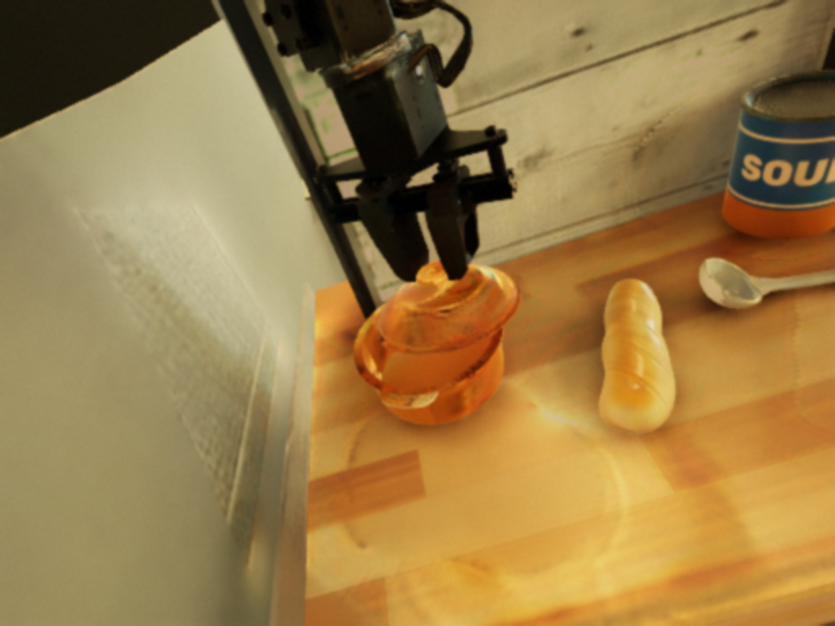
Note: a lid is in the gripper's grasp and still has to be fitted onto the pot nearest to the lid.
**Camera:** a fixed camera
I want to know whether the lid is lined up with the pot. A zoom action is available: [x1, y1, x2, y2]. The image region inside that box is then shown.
[320, 160, 670, 510]
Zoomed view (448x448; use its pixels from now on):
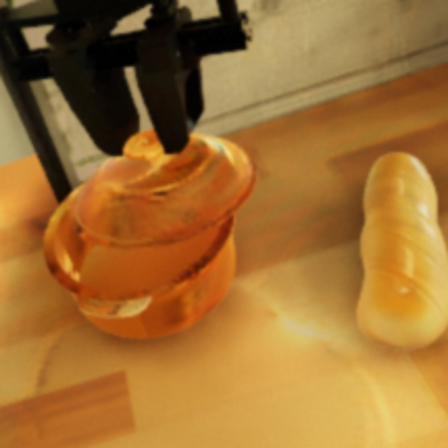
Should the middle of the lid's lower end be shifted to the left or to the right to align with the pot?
Left
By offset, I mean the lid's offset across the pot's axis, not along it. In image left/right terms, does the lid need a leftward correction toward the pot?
Yes
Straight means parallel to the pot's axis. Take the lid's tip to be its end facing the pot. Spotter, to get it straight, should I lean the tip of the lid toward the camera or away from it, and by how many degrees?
Away from the camera, 9°
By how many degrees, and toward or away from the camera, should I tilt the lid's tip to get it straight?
9 degrees, away from the camera.
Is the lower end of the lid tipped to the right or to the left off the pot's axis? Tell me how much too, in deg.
0°
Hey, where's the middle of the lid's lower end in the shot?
(161, 188)
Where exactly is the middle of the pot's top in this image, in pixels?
(136, 221)
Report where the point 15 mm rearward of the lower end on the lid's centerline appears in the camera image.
(152, 159)
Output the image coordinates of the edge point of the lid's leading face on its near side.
(183, 242)
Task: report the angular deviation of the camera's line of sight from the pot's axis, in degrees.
48
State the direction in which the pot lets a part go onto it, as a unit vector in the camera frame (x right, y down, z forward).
[0.27, 0.72, 0.64]
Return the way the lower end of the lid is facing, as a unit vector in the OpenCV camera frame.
[0.30, 0.81, 0.51]
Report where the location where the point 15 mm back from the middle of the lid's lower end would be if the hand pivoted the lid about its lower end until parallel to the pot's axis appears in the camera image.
(153, 162)
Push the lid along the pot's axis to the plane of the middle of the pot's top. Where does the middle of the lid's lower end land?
(168, 209)
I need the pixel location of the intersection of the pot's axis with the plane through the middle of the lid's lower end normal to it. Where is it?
(128, 199)
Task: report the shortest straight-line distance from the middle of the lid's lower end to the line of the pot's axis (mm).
15.6
